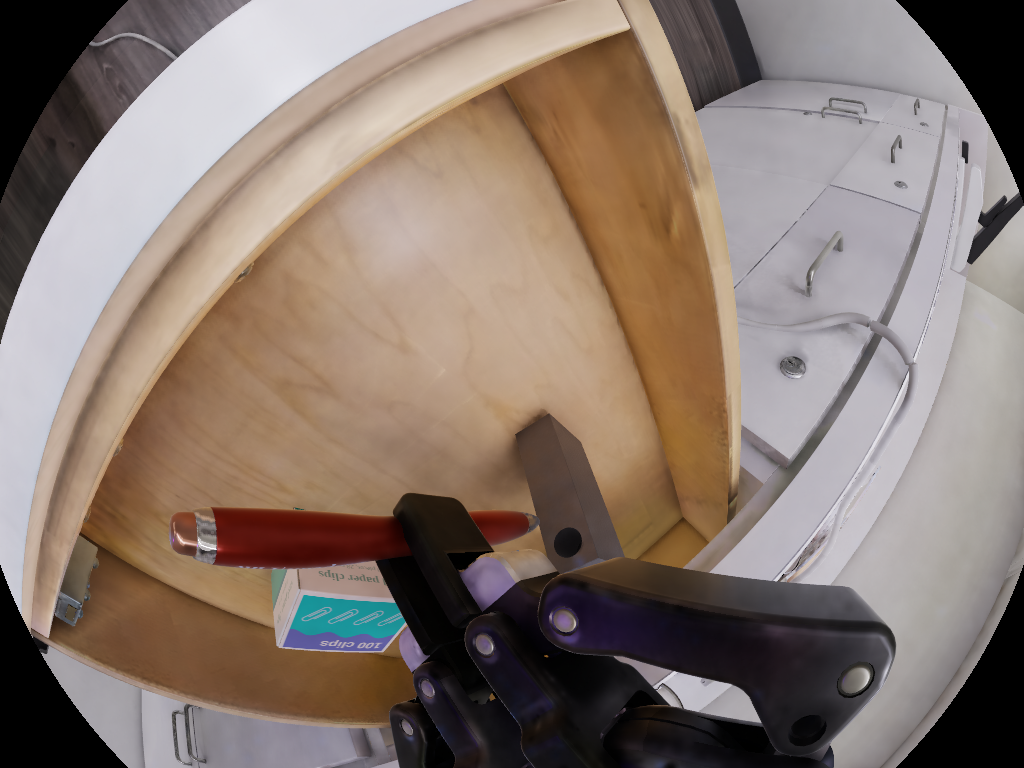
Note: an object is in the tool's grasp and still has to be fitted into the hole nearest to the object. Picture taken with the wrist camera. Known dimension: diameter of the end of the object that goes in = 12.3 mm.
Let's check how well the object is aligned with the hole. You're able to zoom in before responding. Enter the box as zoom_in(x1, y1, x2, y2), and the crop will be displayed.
zoom_in(460, 460, 600, 600)
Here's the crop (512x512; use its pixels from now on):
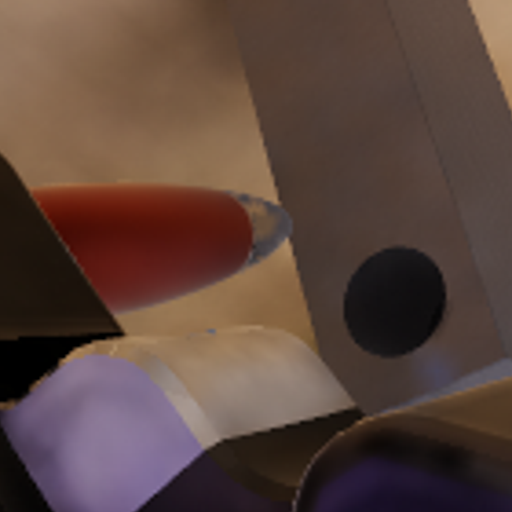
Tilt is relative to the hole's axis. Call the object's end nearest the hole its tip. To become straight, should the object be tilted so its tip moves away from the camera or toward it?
It should be tilted so its tip moves toward the camera.
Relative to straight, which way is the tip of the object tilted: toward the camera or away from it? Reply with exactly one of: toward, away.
away
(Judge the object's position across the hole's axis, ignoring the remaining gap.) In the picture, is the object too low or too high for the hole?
It's too high in the picture.
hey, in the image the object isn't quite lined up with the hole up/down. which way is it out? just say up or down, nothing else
up
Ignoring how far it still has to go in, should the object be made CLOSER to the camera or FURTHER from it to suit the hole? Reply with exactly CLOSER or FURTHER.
CLOSER
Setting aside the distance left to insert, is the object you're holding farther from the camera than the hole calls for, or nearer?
Farther
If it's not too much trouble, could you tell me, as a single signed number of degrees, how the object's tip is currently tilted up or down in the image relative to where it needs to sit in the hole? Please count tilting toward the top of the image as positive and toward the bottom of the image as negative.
+14.7°
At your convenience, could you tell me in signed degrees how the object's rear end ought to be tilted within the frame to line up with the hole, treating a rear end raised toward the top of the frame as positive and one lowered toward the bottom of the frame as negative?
+14.7°
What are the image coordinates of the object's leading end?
(279, 224)
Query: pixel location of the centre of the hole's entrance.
(393, 301)
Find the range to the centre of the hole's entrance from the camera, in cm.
18.6 cm
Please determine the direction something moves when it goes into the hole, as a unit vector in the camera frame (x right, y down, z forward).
[0.58, 0.51, 0.64]
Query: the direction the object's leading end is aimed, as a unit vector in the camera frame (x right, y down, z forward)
[0.51, 0.25, 0.82]
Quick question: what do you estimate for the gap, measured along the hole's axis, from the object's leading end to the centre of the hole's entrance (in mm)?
27.8 mm
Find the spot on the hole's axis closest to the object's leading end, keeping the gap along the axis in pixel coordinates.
(283, 257)
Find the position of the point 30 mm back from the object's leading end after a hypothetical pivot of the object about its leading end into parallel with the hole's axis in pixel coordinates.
(122, 151)
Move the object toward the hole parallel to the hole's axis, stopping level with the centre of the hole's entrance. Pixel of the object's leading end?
(389, 273)
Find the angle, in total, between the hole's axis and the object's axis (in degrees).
18.9°
